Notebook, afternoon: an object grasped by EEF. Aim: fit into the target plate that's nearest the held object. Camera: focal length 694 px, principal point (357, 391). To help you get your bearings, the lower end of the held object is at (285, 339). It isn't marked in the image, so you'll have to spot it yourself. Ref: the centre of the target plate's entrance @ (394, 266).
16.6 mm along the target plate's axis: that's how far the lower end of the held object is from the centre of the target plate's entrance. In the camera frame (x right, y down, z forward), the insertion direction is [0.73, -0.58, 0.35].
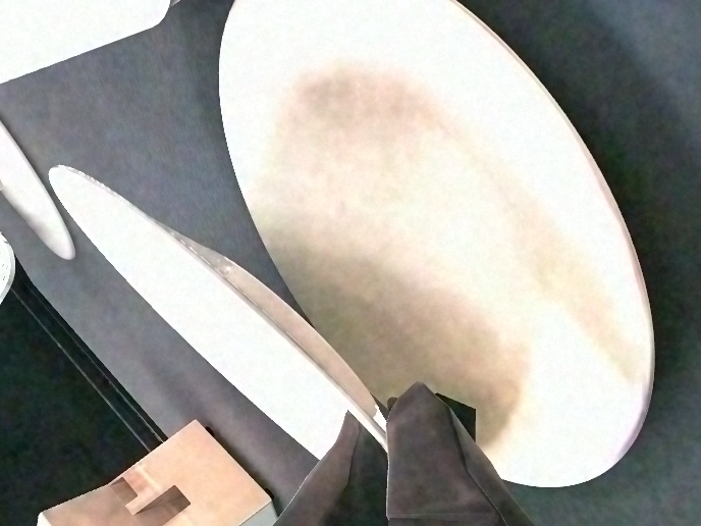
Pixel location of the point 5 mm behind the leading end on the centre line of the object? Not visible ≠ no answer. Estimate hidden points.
(268, 357)

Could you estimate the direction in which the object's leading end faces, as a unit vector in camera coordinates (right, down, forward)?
[0.65, -0.73, 0.19]

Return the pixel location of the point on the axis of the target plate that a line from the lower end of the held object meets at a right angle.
(322, 318)

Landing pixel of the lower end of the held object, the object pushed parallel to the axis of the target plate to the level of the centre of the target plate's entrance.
(348, 294)

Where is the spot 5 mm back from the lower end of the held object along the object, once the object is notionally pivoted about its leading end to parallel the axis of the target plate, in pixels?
(265, 353)

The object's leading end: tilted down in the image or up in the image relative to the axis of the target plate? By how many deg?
11° up

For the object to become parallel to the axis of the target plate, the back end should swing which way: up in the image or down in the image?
up

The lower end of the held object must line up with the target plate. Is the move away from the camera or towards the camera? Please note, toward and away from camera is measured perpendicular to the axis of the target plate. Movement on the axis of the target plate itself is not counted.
towards

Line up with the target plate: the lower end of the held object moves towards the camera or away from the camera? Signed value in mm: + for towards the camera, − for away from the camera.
22

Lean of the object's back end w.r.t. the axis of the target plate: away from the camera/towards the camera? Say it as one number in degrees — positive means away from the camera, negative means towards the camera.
8
